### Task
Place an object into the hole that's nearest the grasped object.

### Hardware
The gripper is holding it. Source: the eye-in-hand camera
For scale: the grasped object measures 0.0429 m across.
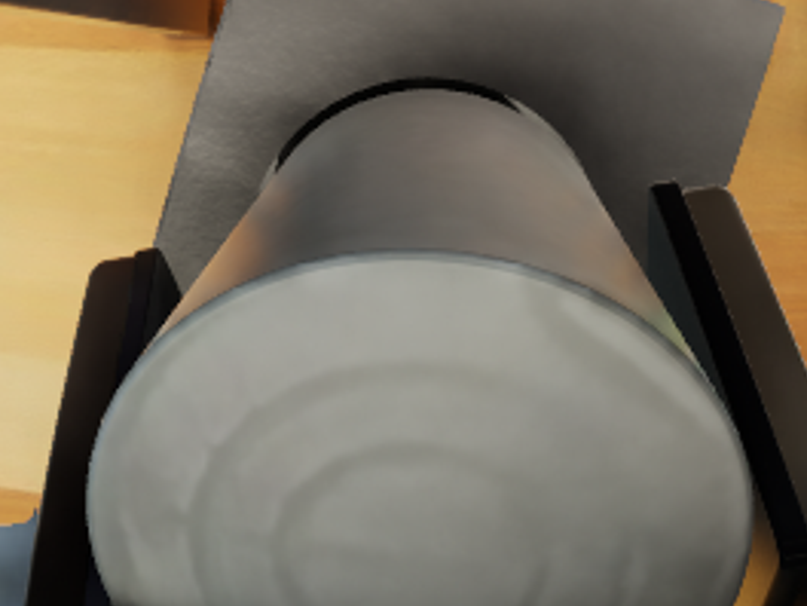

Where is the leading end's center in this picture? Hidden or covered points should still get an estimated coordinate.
[430, 263]
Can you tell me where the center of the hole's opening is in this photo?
[427, 256]
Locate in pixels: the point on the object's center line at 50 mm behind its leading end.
[421, 479]
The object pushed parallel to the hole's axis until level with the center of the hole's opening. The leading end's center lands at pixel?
[428, 255]
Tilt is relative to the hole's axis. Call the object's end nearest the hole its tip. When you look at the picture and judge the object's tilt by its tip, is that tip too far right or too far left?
The tip is too far right.
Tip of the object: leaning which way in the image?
Right
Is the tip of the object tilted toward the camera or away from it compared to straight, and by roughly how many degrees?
Toward the camera, 2.3°
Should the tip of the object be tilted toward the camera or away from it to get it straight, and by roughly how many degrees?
Away from the camera, 2.3°
